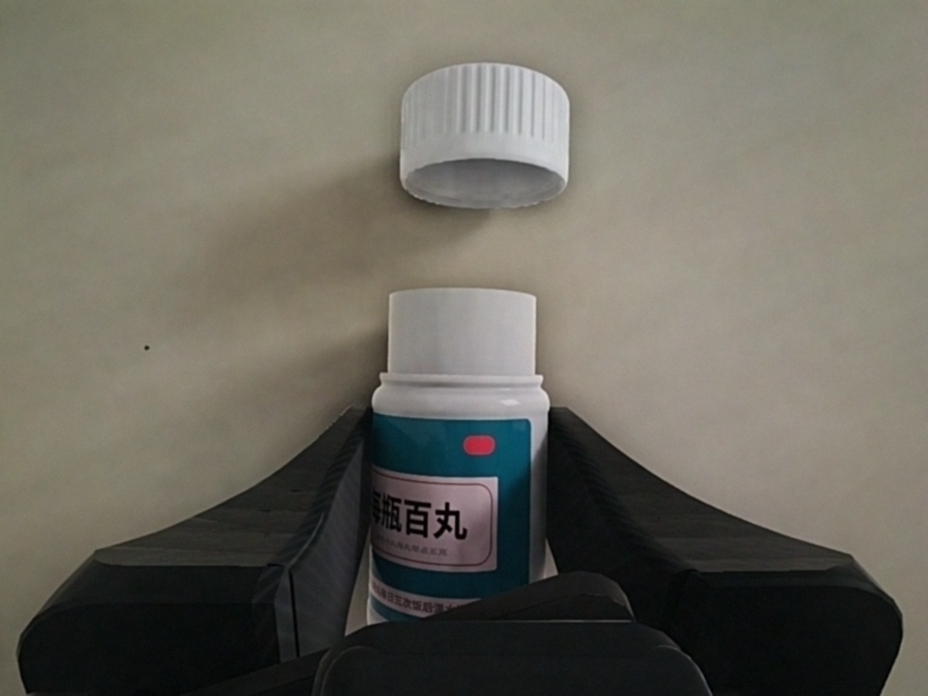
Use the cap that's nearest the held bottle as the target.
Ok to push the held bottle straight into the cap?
Not yet. Move the held bottle 3.9 mm right and 1.9 mm away from the camera. Then guide it straight in.
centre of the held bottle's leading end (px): (462, 297)
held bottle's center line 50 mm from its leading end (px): (458, 538)
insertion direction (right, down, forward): [0.02, -1.00, 0.02]
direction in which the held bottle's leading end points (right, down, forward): [0.02, -1.00, 0.03]
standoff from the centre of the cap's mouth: 24.1 mm
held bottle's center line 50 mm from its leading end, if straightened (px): (457, 537)
